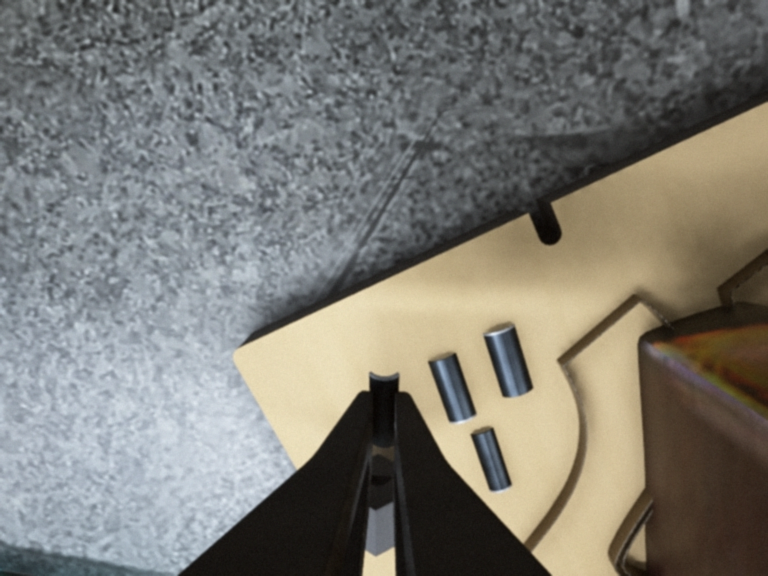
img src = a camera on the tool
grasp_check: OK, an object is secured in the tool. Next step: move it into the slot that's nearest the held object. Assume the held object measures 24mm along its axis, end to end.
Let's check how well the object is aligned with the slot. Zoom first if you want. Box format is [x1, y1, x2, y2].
[300, 370, 460, 530]
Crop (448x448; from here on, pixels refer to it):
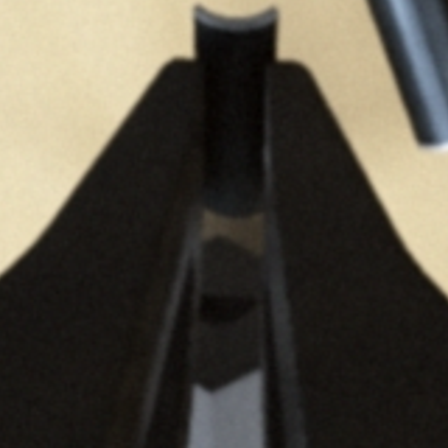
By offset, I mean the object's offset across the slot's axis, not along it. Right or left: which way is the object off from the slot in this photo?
It's off to the right.
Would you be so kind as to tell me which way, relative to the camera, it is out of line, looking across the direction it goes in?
Away from the camera
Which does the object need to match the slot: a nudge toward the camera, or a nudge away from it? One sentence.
It needs a nudge toward the camera.
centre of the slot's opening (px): (215, 309)
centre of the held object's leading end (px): (235, 208)
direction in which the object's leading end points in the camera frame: [0.00, 0.82, 0.57]
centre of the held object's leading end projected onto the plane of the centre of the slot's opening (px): (234, 266)
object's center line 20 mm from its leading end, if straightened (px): (236, 48)
